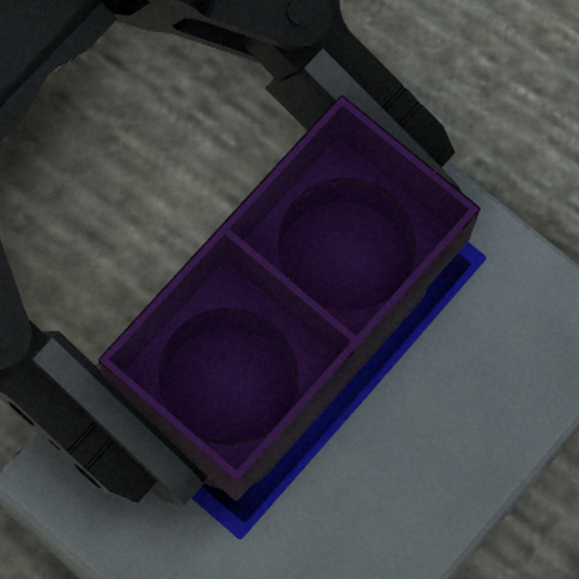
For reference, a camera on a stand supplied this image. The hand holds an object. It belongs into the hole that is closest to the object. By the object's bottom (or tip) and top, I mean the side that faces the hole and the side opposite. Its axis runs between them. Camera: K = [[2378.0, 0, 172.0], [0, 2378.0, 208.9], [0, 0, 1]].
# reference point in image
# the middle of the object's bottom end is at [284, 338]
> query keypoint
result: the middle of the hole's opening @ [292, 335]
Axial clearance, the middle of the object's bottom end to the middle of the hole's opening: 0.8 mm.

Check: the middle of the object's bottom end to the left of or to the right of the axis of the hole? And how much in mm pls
Left, 1.4 mm

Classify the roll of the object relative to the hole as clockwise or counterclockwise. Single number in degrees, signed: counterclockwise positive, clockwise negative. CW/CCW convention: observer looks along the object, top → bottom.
0

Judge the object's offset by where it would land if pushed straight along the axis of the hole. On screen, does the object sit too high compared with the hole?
No

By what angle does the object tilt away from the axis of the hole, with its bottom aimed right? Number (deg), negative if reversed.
-1

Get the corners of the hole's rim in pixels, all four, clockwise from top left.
[337, 154], [472, 264], [245, 524], [110, 407]

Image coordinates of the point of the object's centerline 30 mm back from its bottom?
[289, 297]

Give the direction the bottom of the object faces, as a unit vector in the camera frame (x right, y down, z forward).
[0.02, 0.29, 0.96]

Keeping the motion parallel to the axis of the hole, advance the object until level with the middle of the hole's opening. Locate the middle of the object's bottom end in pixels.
[284, 339]

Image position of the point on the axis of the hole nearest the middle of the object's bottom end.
[292, 334]

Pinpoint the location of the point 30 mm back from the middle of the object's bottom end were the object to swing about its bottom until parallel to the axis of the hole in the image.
[286, 298]
